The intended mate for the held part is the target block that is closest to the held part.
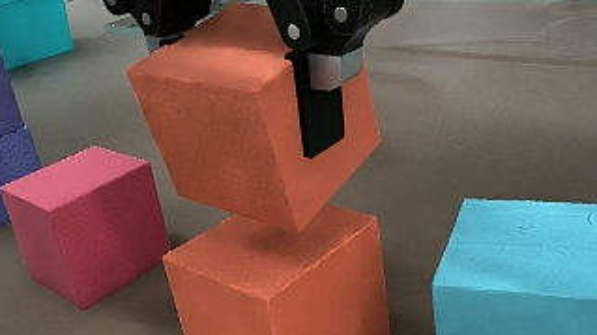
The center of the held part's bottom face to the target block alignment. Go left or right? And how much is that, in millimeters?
8.7 mm left
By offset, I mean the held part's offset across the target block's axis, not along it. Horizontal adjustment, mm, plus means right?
-8.7 mm
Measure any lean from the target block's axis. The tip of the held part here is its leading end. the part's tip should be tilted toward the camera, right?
yes
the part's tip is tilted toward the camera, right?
no
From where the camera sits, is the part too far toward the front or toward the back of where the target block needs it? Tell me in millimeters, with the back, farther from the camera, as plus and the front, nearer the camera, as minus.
+10.0 mm
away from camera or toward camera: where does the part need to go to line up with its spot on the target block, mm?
toward camera, 10.0 mm
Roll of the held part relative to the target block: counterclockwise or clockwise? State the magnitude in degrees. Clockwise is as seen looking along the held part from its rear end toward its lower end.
6.2° counterclockwise
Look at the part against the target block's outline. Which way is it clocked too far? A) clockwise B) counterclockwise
B
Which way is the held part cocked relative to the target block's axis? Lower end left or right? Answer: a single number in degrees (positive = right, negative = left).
4.4
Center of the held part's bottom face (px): [280, 170]
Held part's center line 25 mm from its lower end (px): [265, 117]
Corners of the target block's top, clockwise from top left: [160, 254], [274, 187], [378, 216], [265, 301]
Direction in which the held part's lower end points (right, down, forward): [0.19, 0.84, 0.51]
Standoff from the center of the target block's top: 22.3 mm
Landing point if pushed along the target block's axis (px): [289, 219]
